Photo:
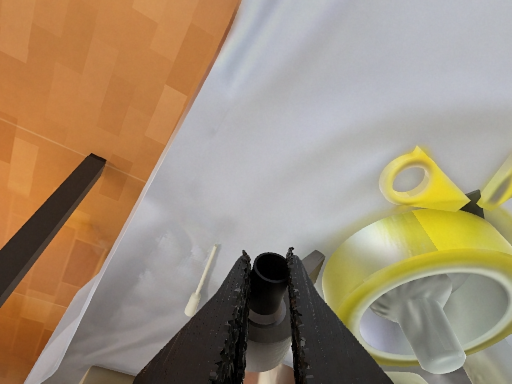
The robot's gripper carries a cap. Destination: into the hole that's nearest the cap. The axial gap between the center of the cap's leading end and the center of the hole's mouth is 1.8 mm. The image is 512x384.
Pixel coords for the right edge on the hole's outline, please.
[281, 311]
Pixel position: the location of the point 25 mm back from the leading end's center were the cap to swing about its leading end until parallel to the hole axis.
[271, 266]
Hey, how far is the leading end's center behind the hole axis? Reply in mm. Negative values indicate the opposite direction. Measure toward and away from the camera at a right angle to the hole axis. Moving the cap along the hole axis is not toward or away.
2
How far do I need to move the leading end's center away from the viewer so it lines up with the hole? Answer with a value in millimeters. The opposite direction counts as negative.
-2
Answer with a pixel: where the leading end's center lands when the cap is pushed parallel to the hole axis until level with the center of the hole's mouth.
[262, 302]
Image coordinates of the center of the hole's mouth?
[262, 306]
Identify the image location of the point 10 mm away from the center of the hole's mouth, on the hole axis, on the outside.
[265, 293]
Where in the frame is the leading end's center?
[262, 300]
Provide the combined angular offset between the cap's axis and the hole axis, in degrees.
2°
